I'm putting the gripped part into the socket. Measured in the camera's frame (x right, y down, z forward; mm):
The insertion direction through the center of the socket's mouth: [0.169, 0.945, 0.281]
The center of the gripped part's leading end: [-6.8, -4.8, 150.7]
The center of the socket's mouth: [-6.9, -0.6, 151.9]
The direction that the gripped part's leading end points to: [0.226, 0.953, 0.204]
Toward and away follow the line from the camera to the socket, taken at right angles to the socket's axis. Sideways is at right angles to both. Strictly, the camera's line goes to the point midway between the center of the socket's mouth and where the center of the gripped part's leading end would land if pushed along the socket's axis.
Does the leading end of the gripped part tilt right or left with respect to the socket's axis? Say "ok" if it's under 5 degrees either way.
ok
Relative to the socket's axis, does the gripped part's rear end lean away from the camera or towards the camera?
away
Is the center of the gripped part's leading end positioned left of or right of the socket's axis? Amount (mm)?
0.8 mm right
